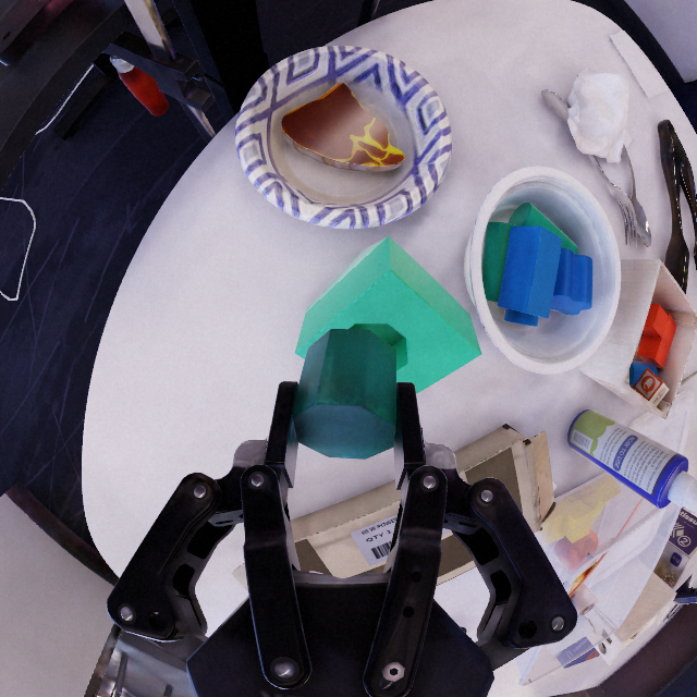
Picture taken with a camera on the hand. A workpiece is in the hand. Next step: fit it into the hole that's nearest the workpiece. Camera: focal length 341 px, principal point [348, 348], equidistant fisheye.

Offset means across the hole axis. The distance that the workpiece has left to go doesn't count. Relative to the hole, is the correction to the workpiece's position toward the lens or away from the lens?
Away from the lens

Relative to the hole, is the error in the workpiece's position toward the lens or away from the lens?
Toward the lens

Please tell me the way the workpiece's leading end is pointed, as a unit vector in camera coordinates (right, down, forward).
[0.10, -0.69, 0.72]

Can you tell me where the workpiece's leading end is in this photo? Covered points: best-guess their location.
[352, 361]

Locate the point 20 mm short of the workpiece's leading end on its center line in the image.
[348, 396]

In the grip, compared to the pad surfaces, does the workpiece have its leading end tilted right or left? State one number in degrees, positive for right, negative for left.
5

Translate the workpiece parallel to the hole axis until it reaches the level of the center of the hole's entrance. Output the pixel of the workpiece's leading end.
[355, 323]

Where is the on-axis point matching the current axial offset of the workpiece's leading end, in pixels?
[370, 391]

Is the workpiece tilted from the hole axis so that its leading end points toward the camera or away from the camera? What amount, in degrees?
1° toward

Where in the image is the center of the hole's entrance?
[372, 352]

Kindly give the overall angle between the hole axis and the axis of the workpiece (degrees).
2

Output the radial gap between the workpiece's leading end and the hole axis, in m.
0.022
